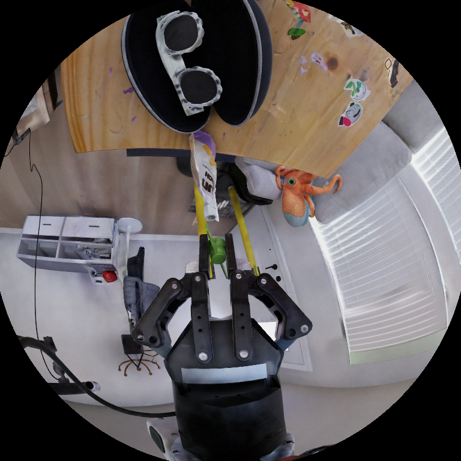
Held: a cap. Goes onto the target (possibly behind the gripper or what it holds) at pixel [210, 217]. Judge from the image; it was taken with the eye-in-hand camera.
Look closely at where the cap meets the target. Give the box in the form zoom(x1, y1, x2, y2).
zoom(170, 200, 270, 300)
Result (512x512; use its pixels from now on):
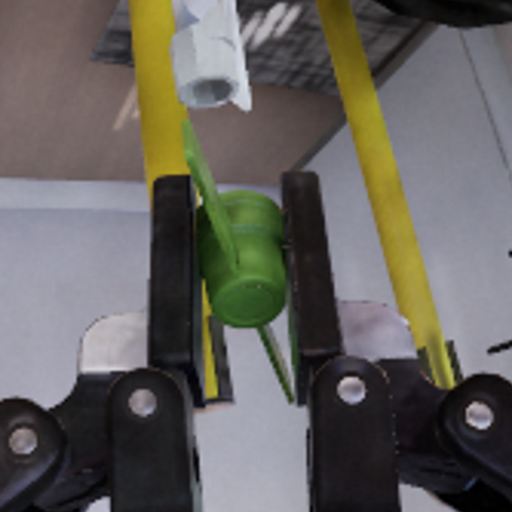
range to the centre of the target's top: 16.3 cm
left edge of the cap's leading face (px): (188, 234)
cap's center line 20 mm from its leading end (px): (250, 306)
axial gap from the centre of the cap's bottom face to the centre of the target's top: 26.6 mm
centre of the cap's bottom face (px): (236, 226)
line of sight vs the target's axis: 59 deg
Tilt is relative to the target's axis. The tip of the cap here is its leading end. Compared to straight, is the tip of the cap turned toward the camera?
No
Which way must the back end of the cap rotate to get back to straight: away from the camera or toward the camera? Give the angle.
Away from the camera, 25°
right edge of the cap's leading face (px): (284, 217)
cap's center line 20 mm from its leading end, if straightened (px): (256, 329)
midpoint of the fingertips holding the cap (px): (236, 202)
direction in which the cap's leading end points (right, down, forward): [-0.18, -0.61, 0.77]
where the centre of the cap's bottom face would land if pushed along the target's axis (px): (213, 103)
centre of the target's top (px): (208, 92)
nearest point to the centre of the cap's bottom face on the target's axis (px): (231, 217)
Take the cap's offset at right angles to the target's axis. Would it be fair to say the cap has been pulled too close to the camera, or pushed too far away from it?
pushed
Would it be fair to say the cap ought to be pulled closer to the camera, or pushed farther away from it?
pulled
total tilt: 25 deg
